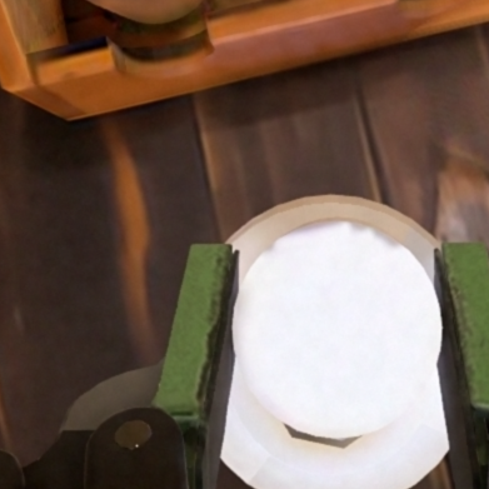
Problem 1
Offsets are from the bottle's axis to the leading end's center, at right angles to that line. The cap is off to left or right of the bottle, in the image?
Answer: Right

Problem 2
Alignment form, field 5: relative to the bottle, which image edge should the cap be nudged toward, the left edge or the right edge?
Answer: Left edge

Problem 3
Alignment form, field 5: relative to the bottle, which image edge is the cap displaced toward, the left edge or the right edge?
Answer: Right edge

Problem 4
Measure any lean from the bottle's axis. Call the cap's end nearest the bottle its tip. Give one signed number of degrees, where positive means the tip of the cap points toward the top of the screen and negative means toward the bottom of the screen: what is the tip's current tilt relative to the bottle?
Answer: 4

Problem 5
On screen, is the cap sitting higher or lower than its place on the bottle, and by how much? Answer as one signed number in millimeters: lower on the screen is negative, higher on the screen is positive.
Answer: +14.0 mm

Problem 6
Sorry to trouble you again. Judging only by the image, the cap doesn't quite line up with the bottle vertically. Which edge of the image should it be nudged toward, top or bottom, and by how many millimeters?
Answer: Bottom, 14.0 mm
